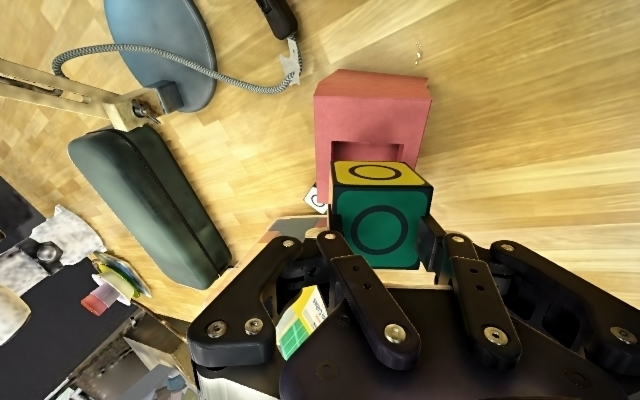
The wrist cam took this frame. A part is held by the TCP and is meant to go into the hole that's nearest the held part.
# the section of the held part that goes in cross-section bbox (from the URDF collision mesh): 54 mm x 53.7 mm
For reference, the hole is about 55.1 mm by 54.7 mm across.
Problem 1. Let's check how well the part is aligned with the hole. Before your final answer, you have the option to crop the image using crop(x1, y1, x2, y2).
crop(300, 110, 480, 290)
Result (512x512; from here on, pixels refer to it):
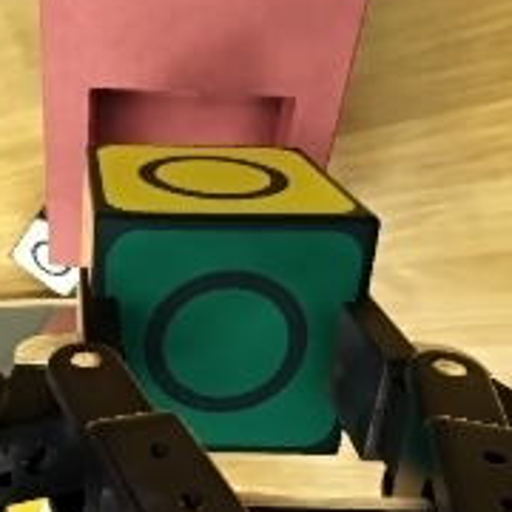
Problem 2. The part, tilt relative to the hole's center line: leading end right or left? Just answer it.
left
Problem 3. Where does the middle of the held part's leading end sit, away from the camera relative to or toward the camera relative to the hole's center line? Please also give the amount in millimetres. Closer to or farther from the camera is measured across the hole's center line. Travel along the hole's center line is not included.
away, 1.2 mm
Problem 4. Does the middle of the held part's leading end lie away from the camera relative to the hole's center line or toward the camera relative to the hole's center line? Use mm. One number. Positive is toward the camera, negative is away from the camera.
-1.2
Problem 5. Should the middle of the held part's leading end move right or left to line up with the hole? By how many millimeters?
left, 0.8 mm
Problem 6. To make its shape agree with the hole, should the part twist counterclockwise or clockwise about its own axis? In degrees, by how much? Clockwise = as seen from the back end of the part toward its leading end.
counterclockwise, 1°
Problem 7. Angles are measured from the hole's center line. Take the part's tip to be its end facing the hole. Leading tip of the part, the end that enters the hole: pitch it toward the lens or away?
Toward the lens
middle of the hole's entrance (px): (182, 177)
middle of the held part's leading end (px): (184, 244)
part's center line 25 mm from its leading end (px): (200, 282)
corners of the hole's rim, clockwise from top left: (88, 87), (298, 97), (265, 255), (87, 243)
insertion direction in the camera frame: [0.13, -0.65, 0.75]
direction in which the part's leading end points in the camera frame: [0.01, -0.37, 0.93]
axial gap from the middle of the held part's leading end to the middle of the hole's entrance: 28.9 mm
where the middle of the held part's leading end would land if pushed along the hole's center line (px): (185, 180)
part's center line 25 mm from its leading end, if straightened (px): (184, 311)
